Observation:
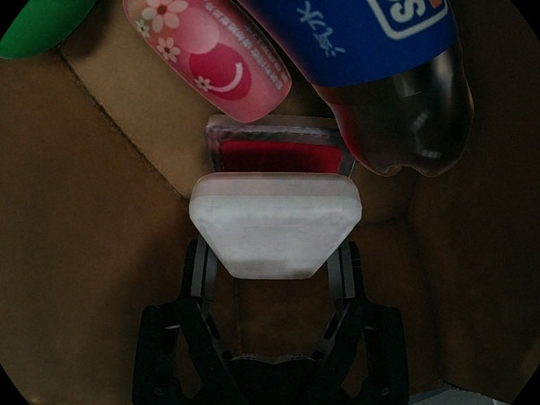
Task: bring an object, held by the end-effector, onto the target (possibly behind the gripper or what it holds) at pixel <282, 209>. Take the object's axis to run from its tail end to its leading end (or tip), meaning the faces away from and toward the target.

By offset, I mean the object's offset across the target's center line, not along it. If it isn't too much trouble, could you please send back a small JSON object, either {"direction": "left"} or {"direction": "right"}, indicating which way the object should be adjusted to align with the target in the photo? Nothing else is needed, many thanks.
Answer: {"direction": "right"}
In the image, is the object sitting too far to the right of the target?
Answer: No
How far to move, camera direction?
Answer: 12 mm away from the camera.
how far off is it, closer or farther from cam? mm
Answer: closer, 12 mm
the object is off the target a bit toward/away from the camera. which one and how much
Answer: toward, 12 mm
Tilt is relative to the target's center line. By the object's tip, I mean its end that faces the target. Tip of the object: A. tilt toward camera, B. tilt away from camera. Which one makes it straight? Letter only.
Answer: B
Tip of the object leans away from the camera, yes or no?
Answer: No
